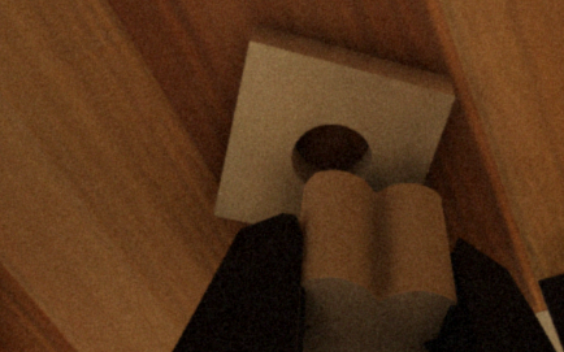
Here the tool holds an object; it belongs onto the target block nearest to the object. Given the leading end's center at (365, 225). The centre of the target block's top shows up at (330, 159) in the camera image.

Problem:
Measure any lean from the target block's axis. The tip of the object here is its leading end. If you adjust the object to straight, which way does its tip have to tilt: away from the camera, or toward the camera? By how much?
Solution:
Away from the camera, 5 degrees
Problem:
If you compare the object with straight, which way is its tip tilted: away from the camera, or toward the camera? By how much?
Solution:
Toward the camera, 5 degrees
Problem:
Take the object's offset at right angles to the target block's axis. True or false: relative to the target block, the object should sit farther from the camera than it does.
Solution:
False
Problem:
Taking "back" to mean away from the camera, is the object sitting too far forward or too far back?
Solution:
too far back
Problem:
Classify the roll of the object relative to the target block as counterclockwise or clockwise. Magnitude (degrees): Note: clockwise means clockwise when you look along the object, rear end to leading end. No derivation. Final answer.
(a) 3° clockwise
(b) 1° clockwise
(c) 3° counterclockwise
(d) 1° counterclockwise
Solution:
c
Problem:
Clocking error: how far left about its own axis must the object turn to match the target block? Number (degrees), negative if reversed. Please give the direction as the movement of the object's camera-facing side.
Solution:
-3
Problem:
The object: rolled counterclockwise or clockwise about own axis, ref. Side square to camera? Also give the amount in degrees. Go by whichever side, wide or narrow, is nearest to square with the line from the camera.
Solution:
Clockwise, 13°
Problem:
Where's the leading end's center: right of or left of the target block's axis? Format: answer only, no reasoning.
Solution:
Right
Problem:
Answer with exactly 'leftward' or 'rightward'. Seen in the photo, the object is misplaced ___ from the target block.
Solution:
rightward
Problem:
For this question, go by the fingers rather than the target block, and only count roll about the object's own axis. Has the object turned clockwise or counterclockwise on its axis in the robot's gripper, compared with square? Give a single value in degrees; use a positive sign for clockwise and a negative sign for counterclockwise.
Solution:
1
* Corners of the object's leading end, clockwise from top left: (309, 164), (449, 188), (414, 278), (287, 259)
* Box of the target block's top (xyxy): [211, 40, 460, 257]
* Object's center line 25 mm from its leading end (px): (366, 330)
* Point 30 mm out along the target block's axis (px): (327, 253)
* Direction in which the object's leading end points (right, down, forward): [-0.01, -0.55, 0.84]
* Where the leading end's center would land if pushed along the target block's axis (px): (363, 180)
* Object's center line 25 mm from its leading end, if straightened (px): (370, 321)
